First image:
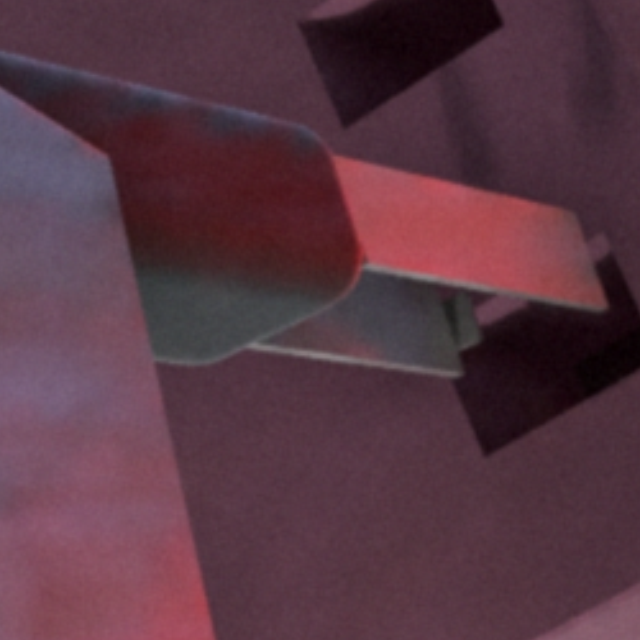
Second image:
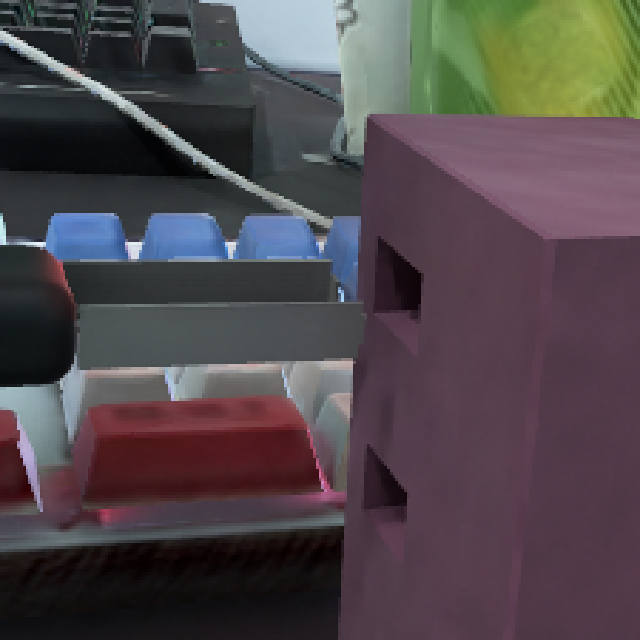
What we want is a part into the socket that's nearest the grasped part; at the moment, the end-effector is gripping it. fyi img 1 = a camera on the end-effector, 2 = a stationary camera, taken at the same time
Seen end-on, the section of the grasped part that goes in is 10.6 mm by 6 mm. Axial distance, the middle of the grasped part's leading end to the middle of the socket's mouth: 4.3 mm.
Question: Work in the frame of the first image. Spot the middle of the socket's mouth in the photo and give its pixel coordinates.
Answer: (543, 345)
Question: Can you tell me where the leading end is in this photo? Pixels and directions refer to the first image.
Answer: (518, 295)
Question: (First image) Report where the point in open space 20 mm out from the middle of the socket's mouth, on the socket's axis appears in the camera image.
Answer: (364, 306)
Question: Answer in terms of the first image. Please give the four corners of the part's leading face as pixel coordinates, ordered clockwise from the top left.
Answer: (428, 283), (577, 212), (613, 309), (460, 377)
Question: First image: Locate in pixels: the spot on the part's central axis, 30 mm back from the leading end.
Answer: (231, 243)
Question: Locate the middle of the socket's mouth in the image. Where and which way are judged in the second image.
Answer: (397, 294)
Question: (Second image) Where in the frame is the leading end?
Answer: (348, 308)
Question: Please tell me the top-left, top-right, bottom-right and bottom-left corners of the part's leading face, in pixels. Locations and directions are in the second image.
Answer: (335, 258), (369, 303), (361, 359), (329, 312)
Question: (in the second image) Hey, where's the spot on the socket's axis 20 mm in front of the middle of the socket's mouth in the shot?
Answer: (193, 303)
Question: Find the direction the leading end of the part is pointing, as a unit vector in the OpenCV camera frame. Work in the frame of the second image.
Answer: [0.89, -0.06, 0.45]
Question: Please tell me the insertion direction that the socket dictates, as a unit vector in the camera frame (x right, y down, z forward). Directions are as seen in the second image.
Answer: [0.90, -0.09, 0.43]
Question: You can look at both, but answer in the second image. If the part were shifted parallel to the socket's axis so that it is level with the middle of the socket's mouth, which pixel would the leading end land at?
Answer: (390, 306)
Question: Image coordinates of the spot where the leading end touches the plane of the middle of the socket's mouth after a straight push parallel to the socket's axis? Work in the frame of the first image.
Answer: (554, 304)
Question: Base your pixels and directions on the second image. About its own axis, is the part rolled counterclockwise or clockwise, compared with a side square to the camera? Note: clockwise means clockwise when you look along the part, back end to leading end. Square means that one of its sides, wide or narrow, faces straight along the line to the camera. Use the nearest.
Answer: Clockwise
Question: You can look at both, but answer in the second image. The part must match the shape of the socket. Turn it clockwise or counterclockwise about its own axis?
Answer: Counterclockwise
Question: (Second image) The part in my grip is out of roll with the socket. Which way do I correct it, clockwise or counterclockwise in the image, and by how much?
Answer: Counterclockwise, by 6°.
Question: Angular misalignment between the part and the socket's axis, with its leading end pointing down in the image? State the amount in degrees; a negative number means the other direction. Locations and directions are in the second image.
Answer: 2
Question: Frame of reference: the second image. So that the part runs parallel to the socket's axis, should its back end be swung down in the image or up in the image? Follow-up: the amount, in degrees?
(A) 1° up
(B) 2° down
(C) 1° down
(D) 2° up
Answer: B
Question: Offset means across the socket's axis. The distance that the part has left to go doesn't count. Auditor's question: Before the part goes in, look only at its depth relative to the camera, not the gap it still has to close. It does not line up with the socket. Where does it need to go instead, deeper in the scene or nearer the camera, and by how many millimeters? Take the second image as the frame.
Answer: Nearer the camera, 2.2 mm
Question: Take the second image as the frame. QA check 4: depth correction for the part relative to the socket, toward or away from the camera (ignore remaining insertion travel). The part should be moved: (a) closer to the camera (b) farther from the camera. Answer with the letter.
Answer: a
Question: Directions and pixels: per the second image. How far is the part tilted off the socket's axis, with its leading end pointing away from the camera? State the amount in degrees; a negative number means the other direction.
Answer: 1
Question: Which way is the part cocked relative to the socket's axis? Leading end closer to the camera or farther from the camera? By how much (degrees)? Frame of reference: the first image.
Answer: Farther, 1°
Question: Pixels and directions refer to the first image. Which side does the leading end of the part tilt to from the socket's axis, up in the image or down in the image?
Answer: Up
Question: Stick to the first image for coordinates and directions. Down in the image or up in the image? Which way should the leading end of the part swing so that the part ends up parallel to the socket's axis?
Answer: Down
